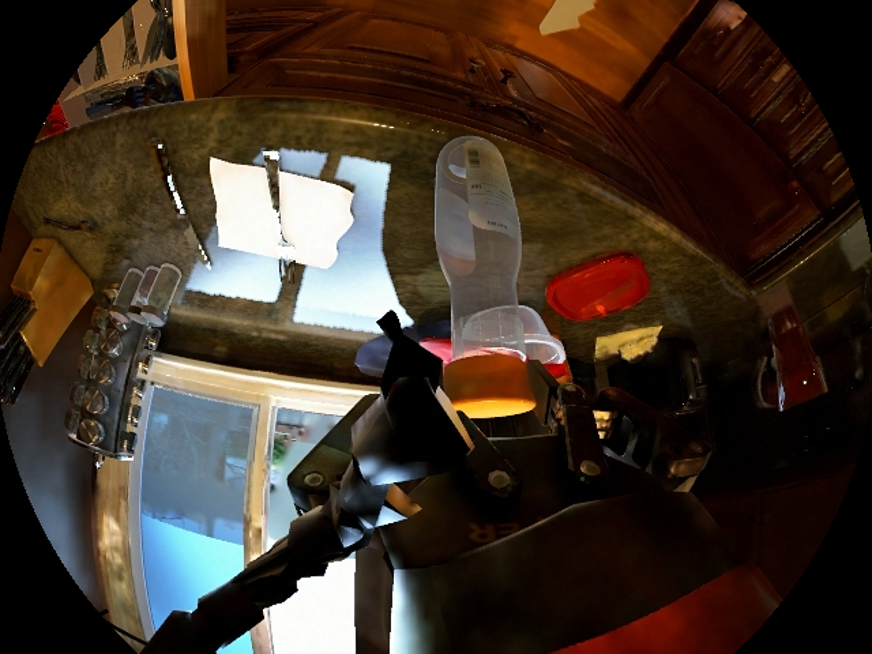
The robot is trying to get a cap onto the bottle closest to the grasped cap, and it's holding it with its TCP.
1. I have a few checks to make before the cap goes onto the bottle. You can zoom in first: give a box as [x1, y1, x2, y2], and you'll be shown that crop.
[420, 310, 570, 460]
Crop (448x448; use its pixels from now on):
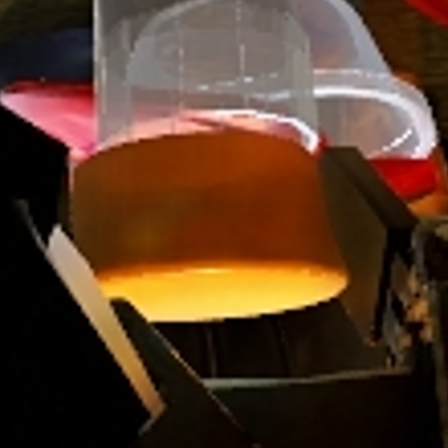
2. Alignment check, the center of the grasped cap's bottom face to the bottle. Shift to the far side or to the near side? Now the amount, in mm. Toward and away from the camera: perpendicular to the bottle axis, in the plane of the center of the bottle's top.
Hard to tell from this view: probably between 6.0 mm to the near side and 4.0 mm to the far side. A closer look or another angle would help.
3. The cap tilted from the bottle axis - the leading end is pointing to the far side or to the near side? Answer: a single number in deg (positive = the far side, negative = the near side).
0
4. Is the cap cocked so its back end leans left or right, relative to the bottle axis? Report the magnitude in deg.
1° right
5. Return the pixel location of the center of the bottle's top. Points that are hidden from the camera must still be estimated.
(208, 151)
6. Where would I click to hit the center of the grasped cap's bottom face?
(194, 173)
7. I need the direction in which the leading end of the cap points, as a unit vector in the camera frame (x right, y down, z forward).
[0.00, -0.90, 0.43]
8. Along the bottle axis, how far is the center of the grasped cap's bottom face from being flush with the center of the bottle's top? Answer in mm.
2.9 mm
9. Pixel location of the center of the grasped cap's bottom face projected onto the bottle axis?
(209, 167)
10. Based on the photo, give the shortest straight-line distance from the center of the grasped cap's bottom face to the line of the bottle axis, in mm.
4.0
